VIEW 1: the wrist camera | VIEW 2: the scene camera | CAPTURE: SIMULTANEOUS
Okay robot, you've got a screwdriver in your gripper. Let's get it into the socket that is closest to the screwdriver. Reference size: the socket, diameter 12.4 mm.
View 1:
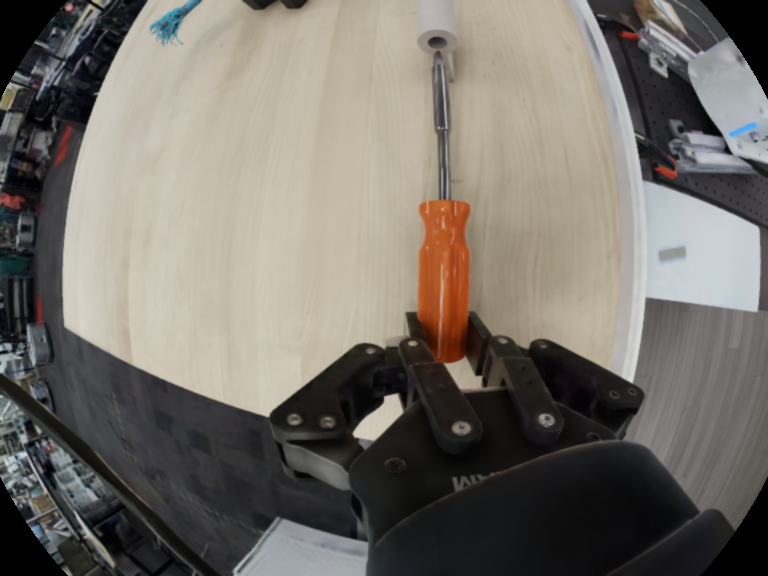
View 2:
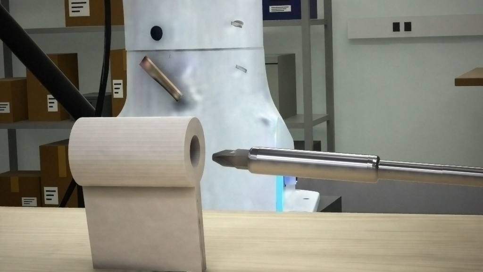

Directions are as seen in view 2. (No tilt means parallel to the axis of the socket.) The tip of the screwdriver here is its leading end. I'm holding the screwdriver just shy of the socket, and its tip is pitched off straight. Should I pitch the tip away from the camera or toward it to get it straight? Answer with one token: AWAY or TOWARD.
AWAY
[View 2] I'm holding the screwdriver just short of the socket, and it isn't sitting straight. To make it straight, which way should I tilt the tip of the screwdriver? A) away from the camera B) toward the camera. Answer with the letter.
A
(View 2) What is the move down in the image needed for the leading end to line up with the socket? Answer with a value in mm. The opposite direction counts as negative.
-2.0
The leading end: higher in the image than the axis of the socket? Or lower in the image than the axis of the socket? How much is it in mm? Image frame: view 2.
lower, 2.0 mm
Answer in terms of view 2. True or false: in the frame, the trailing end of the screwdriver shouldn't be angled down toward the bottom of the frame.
True
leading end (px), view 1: (437, 51)
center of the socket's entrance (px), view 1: (437, 42)
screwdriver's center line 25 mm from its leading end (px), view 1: (440, 81)
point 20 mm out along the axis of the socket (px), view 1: (438, 63)
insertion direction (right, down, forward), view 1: [0.05, -1.00, -0.04]
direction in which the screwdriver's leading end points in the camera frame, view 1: [0.01, -0.99, -0.11]
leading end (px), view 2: (212, 157)
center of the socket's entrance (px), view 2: (195, 151)
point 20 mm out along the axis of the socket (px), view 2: (246, 151)
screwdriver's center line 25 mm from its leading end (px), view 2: (278, 162)
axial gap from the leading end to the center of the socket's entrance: 7.0 mm
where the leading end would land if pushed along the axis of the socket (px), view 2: (195, 157)
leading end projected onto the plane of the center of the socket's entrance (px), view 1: (437, 44)
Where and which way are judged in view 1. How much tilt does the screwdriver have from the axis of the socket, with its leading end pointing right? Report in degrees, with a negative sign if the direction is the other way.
-1
